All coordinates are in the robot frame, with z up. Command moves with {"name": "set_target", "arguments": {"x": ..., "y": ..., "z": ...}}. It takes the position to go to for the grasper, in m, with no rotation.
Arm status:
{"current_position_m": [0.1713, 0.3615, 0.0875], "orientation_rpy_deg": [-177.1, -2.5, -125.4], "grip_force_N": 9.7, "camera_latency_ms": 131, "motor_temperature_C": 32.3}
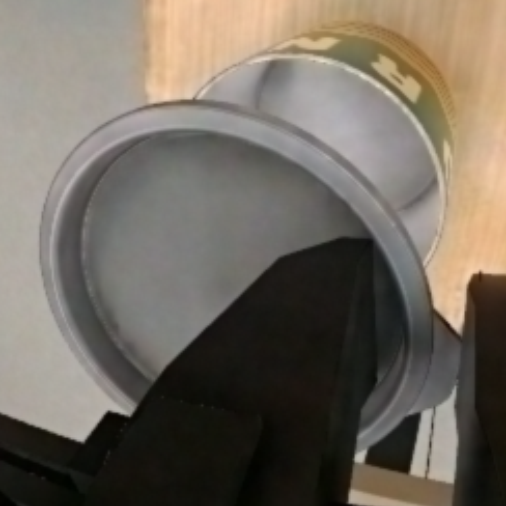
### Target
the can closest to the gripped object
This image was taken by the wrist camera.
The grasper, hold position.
{"name": "set_target", "arguments": {"x": 0.1713, "y": 0.3615, "z": 0.0875}}

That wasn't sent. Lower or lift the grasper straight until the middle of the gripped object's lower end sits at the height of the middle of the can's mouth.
{"name": "set_target", "arguments": {"x": 0.1713, "y": 0.3615, "z": 0.0507}}
